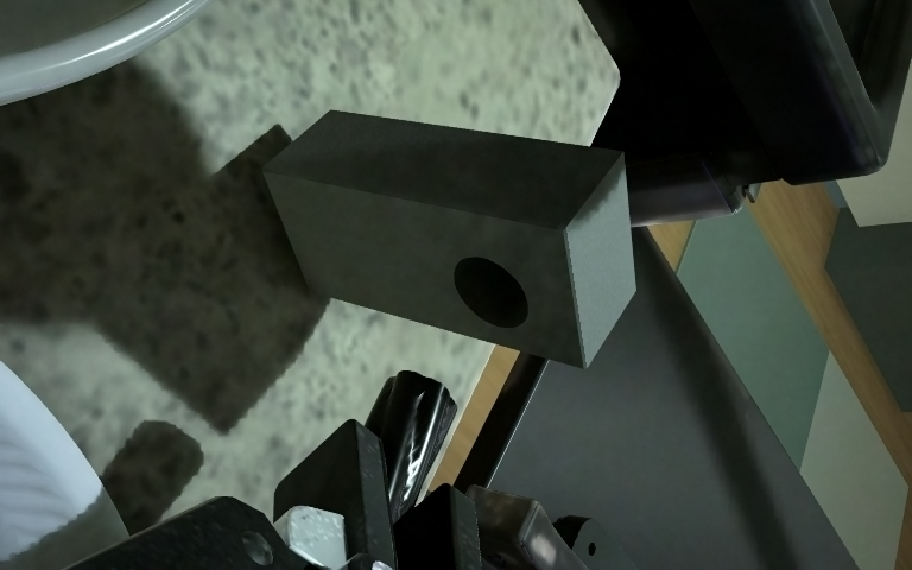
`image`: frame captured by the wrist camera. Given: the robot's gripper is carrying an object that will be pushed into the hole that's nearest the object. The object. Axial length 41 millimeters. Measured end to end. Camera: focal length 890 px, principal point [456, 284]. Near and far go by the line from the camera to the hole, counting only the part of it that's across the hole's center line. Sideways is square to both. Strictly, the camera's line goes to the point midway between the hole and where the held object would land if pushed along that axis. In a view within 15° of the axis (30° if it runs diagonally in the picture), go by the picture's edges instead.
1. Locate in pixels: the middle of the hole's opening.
[490, 293]
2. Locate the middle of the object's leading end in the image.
[423, 392]
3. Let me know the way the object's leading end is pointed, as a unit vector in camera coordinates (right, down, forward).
[0.35, -0.72, 0.60]
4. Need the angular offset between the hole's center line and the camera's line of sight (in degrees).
53°
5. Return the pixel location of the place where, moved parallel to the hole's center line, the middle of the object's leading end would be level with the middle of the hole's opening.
[475, 325]
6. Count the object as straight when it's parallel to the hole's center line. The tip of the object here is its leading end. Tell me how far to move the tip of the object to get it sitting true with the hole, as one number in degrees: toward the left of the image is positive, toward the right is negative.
-11°
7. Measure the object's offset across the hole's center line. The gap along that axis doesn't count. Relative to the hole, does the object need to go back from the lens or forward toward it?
Forward toward the lens, 12.6 mm.
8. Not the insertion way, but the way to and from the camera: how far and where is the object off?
12.6 mm too far from the camera
